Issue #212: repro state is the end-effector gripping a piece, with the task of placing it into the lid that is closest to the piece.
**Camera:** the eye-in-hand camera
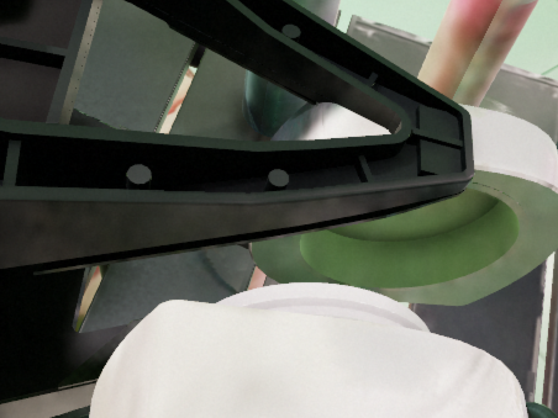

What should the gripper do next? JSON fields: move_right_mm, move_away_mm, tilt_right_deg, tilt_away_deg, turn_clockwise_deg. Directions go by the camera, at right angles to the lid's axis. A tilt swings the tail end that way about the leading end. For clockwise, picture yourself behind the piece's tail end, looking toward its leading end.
{"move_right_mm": 17.1, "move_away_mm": 16.5, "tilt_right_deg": 0, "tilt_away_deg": 11, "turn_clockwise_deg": 0}
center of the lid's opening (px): (408, 243)
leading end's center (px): (305, 358)
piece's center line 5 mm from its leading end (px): (306, 391)
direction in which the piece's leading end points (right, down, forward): [-0.02, -0.72, 0.69]
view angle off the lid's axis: 63°
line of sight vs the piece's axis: 59°
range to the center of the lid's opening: 13.4 cm
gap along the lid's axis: 25 mm
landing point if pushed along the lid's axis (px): (301, 202)
